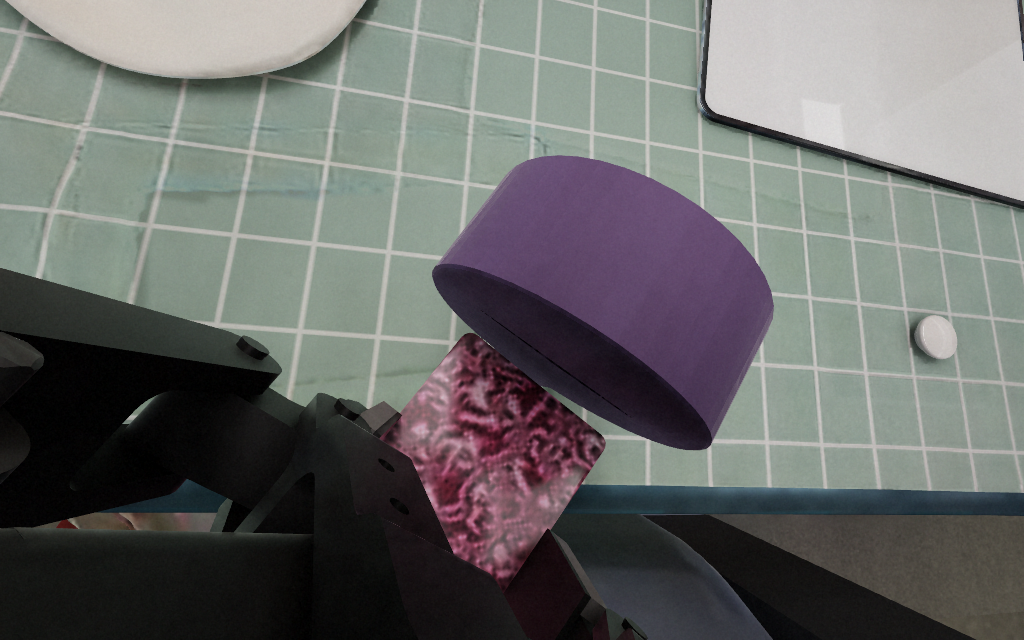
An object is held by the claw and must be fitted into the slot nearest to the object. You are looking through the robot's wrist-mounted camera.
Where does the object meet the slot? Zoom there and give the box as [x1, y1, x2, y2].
[390, 290, 730, 630]
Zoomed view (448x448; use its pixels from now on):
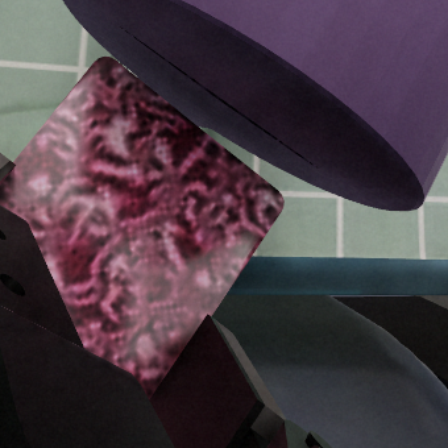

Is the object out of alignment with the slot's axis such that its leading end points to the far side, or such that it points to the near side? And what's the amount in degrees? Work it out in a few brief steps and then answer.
If it were straight, the object would be seen about 82° from end-on
It's seen about 85° from end-on
Its tail end leans 85 - 82 = 3° to the far side, so its leading end points to the near side
Answer: near side, 3°

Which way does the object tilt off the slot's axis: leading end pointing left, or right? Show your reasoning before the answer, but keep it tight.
Leading end at (197, 125)
30 mm back along its center line: (116, 233)
If it were straight, that would be at (124, 239)
The difference has a component of 9.9 px left
At about 4.56 px/mm, that's 9.9 / 4.56 = 2.2 mm
Its tail end leans asin(2.2 / 30) = 4° that way, so its leading end points right
Answer: right

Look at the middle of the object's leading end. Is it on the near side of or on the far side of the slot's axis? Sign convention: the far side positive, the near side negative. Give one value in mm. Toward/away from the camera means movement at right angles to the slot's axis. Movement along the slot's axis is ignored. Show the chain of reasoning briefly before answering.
Leading end at (197, 125), slot at (218, 98)
Gap along the axis ≈ 7.2 mm
Pushed straight in, it lands at (213, 99)
Its miss has a component of 4.0 px to the far side
Scale that way ≈ 0.87 px/mm
Offset = 4.0 / 0.87 = 4.6 mm
Answer: 4.6

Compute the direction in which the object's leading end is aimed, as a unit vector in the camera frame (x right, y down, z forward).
[0.61, -0.77, 0.17]

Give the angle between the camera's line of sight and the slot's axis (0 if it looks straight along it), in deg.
78°
